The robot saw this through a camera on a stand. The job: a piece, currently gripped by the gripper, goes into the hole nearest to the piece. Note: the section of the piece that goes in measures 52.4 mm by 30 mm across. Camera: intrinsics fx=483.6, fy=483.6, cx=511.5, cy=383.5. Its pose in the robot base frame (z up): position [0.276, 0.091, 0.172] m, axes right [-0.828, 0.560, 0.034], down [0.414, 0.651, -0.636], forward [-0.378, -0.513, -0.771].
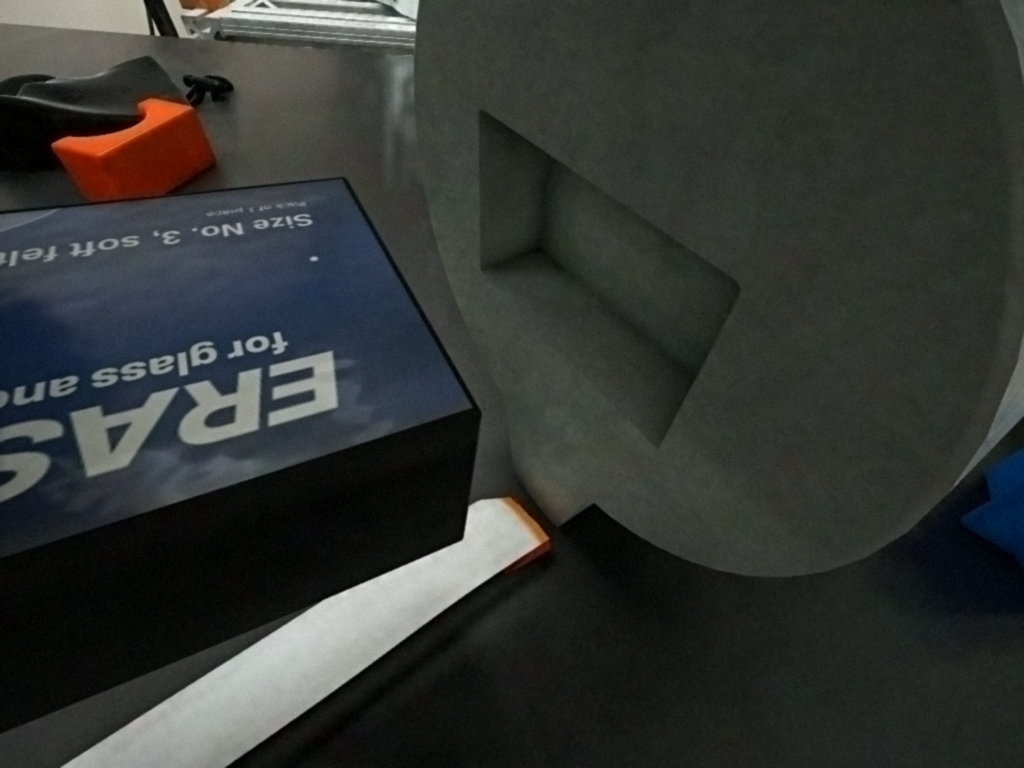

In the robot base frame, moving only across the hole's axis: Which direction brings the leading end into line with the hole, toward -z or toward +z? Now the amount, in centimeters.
+z, 0.11 cm

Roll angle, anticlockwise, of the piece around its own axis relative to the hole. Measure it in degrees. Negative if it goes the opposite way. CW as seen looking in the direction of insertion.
0

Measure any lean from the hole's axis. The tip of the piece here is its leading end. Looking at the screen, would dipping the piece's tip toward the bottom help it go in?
No

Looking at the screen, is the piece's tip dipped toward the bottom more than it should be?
Yes

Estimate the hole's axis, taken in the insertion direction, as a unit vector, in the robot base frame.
[-1.00, 0.00, 0.00]

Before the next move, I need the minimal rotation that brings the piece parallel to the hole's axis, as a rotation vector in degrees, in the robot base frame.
[0, 6, 7]

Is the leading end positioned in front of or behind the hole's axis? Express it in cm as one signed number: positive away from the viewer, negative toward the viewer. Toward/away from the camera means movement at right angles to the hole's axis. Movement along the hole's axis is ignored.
0.10
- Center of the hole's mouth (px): [567, 275]
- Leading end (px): [403, 348]
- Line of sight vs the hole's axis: 57°
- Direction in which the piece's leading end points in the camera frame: [0.88, -0.26, 0.40]

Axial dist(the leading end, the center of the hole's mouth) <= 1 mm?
No
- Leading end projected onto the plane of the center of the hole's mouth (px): [565, 279]
